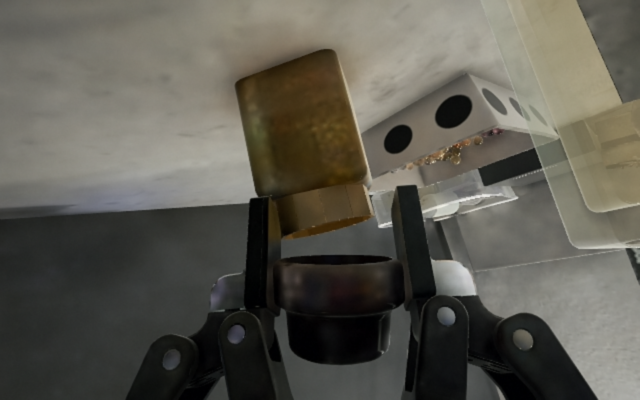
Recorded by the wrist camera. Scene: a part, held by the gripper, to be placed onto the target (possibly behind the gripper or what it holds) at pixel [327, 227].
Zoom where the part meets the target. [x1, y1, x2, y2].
[250, 160, 490, 400]
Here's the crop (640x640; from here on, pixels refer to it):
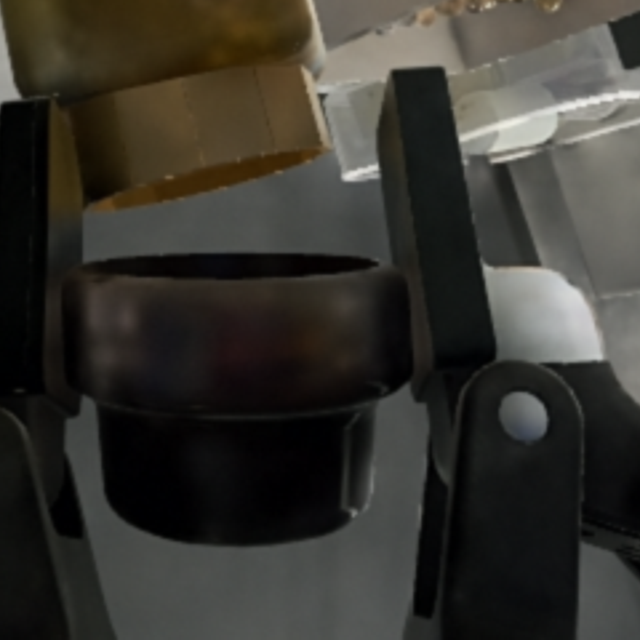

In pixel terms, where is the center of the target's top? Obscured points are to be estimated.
(207, 181)

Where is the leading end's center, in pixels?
(231, 262)

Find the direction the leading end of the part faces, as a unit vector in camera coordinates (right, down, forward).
[-0.01, -1.00, 0.08]

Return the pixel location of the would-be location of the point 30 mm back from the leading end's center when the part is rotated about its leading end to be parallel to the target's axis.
(290, 495)

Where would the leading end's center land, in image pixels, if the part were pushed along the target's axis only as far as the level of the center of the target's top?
(208, 170)

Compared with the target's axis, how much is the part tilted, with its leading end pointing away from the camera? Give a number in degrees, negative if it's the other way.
-5

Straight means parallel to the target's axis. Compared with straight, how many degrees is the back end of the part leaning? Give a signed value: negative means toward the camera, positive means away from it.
+5°

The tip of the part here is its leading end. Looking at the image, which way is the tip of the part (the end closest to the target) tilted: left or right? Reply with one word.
right

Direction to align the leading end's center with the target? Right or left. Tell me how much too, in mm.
left, 0.4 mm

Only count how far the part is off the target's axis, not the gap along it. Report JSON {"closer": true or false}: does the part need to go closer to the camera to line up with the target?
{"closer": false}

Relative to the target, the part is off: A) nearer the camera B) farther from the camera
A
